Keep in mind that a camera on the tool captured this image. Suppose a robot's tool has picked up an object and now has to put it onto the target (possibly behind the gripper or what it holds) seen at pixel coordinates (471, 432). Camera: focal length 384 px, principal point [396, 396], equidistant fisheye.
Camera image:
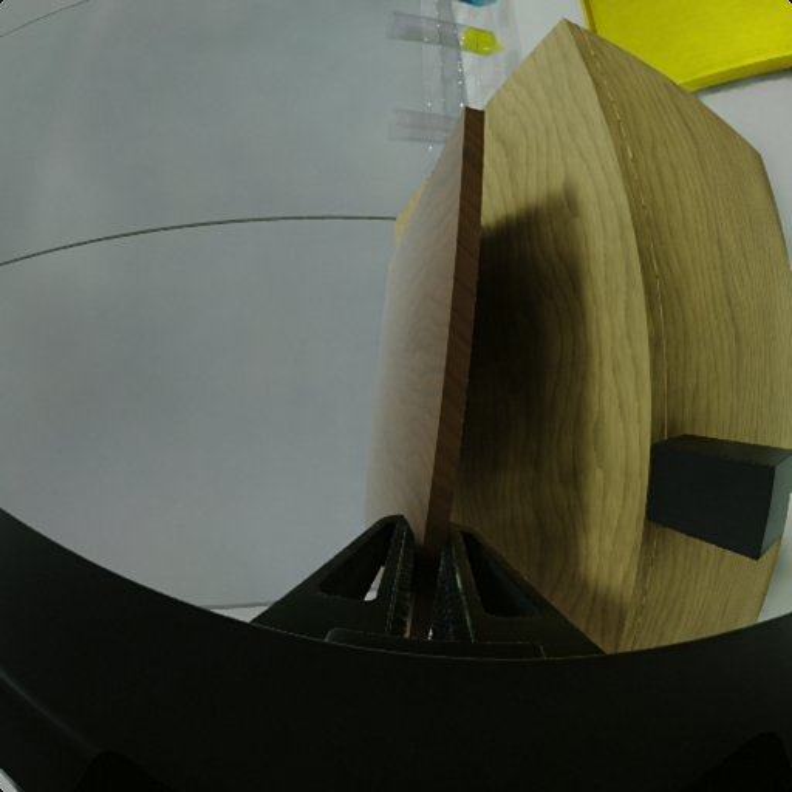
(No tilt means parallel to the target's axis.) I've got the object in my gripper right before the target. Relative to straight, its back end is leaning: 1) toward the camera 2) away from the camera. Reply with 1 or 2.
2

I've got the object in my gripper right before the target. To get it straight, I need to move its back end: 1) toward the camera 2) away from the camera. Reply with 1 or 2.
1

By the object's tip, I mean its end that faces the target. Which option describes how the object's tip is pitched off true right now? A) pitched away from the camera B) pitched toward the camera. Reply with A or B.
B

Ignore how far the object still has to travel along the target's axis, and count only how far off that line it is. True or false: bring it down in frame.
True

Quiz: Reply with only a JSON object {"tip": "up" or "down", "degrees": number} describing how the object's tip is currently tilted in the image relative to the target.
{"tip": "down", "degrees": 11.0}
